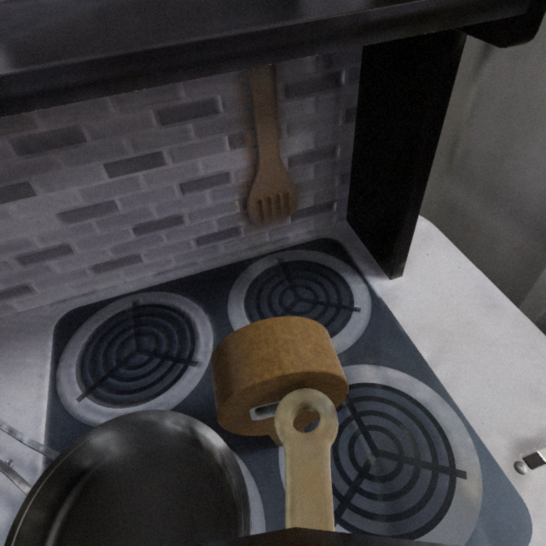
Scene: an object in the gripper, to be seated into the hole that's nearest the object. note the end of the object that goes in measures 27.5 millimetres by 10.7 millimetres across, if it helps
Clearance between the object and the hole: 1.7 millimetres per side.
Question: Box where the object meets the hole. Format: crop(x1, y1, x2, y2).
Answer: crop(180, 276, 450, 546)
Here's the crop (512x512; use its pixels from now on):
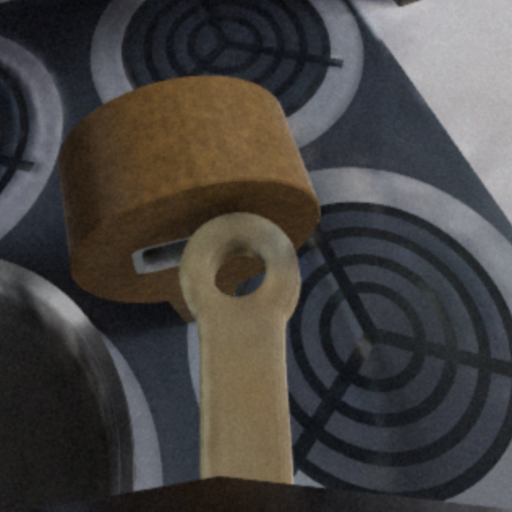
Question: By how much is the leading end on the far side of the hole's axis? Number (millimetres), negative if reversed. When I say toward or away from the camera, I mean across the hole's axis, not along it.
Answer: -20
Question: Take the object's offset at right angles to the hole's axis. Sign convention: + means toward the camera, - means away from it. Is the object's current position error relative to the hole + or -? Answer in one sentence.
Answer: The error is +.
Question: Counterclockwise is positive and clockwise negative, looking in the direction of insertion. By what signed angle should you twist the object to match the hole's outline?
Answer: -7°
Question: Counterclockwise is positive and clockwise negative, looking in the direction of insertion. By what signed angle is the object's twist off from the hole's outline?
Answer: +7°
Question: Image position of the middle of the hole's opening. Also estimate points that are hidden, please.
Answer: (199, 248)
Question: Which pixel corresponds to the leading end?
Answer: (238, 219)
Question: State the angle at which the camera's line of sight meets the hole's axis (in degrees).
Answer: 67°
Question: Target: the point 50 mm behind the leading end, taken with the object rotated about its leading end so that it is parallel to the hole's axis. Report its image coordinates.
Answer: (308, 451)
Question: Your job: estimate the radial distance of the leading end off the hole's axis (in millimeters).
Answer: 23 mm
